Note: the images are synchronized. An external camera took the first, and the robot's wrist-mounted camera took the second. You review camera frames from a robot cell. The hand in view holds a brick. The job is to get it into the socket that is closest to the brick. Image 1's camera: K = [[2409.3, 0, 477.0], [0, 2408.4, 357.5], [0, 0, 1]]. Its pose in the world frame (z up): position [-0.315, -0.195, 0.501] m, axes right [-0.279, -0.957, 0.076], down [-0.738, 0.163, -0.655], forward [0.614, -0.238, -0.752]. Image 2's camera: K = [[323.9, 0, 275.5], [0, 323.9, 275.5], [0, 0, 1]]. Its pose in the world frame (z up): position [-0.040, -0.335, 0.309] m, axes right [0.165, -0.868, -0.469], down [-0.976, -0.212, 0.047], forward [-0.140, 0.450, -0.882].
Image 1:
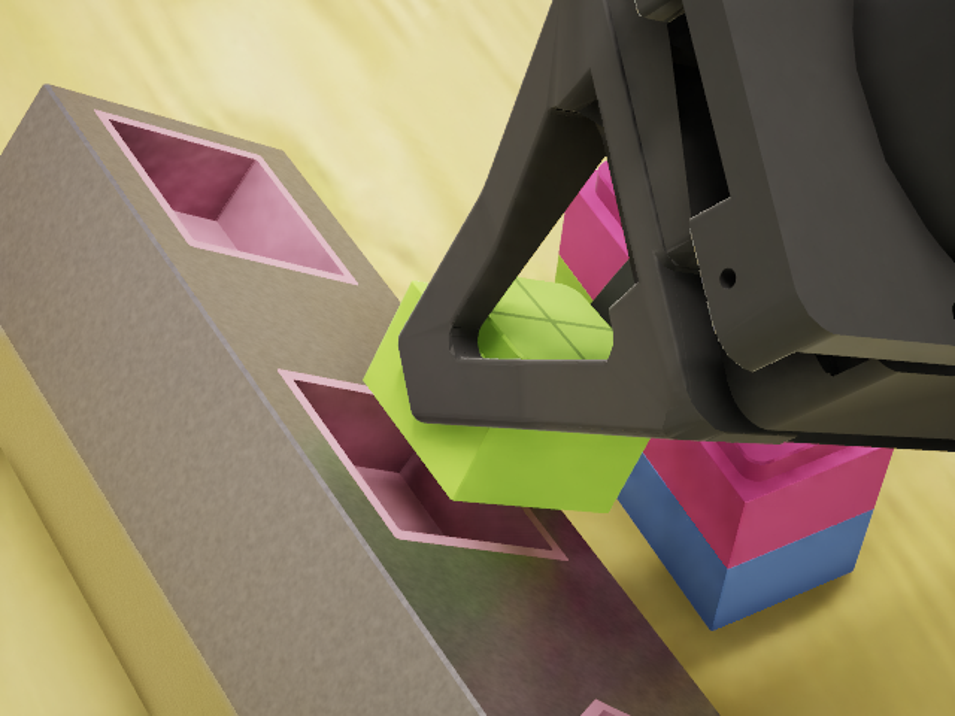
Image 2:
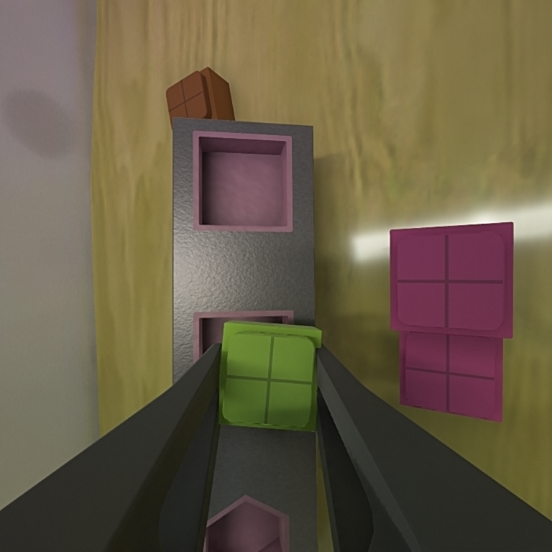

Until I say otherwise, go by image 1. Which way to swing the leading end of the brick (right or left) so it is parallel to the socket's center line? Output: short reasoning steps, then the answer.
Leading end at [485, 446]
20 mm back along its center line: [539, 343]
If it were straight, that would be at [555, 350]
The difference has a component of 16.7 px left
At about 6.4 px/mm, that's 16.7 / 6.4 = 2.6 mm
Its tail end leans asin(2.6 / 20) = 7° that way, so its leading end points right
=> left
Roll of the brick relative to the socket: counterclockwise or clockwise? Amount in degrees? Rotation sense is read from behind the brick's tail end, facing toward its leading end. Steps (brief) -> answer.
Across its leading end, its midline runs from [405, 437] to [561, 453]
Matched to the socket, that would run from [410, 443] to [556, 448]
So it's rolled about 5° clockwise
=> 5 degrees clockwise
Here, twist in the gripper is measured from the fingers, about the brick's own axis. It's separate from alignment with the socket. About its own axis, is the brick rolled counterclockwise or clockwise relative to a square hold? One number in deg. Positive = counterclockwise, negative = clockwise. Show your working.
Across its leading end, its midline runs from [405, 437] to [561, 453]
Square in the fingers, that would run from [409, 443] to [556, 448]
So it's rolled about 5° clockwise
=> -5
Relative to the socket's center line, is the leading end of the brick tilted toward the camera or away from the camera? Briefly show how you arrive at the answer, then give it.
Leading end at [485, 446]
20 mm back along its center line: [539, 343]
If it were straight, that would be at [555, 350]
The difference has a component of 2.4 px toward the camera
At about 2.15 px/mm, that's 2.4 / 2.15 = 1.1 mm
Its tail end leans asin(1.1 / 20) = 3° that way, so its leading end points away from the camera
=> away
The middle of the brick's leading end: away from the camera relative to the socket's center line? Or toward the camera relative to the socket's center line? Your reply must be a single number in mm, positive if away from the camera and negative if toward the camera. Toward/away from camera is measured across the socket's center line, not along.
6.7
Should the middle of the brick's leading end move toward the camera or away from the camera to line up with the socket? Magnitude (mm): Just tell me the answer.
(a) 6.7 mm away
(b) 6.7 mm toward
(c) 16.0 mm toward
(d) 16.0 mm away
b
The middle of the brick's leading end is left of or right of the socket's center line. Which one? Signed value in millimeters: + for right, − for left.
6.1
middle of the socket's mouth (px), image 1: [423, 465]
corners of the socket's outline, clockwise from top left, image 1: [292, 379], [445, 408], [553, 550], [399, 530]
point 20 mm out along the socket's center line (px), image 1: [493, 369]
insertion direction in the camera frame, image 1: [-0.54, 0.76, 0.36]
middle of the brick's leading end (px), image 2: [269, 365]
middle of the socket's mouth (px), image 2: [244, 361]
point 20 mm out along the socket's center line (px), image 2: [247, 375]
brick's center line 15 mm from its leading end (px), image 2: [269, 373]
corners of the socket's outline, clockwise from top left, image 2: [198, 317], [288, 315], [289, 403], [199, 409]
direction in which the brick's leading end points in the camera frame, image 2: [-0.02, 0.10, 1.00]
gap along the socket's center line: 6.0 mm
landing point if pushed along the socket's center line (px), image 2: [267, 361]
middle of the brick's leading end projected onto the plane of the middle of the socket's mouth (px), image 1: [464, 474]
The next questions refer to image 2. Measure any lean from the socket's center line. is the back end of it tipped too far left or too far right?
left
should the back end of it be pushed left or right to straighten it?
right
